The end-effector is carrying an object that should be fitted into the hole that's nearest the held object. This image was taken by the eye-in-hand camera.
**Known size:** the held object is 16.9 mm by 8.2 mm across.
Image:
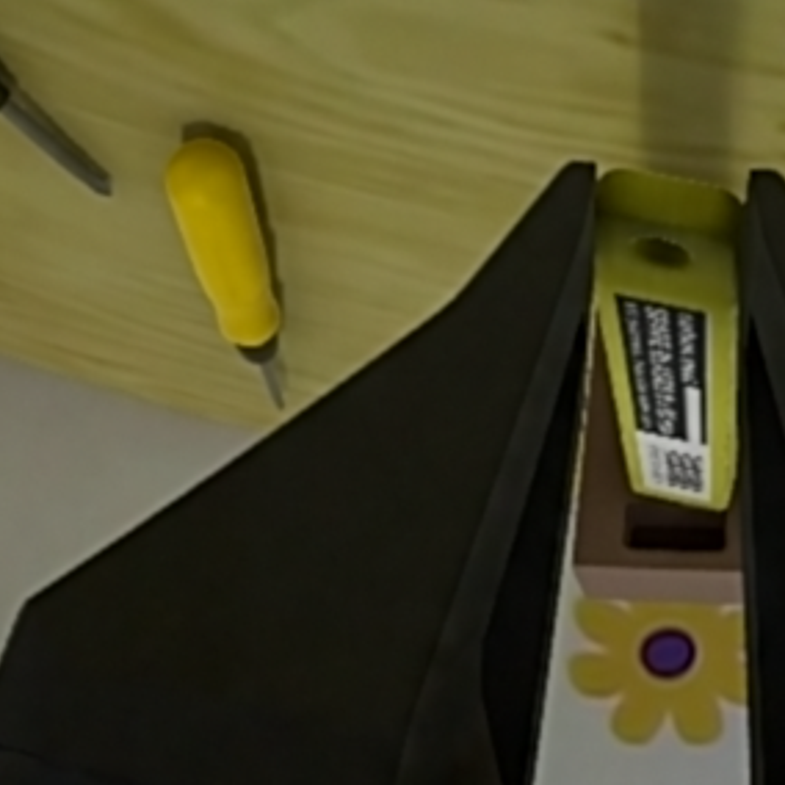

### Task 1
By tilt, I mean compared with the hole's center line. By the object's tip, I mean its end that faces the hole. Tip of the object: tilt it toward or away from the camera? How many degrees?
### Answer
Toward, 4°

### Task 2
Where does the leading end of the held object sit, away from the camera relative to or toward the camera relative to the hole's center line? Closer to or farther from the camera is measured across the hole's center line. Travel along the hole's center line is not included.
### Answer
away

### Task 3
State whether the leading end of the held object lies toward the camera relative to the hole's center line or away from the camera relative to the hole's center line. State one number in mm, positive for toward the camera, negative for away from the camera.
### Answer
-7.6

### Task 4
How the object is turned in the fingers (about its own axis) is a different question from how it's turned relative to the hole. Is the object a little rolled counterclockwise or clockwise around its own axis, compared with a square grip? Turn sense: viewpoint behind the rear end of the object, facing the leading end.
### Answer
clockwise

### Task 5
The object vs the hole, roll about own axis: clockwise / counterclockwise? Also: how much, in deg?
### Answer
clockwise, 11 degrees

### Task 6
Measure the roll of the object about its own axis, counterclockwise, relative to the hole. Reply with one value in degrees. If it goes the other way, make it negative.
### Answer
-11
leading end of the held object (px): (683, 481)
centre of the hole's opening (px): (674, 527)
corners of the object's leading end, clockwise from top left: (642, 451), (735, 471), (725, 512), (631, 491)
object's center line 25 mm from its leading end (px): (681, 440)
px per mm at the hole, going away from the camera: 5.2
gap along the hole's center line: 3.1 mm
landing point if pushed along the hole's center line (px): (684, 487)
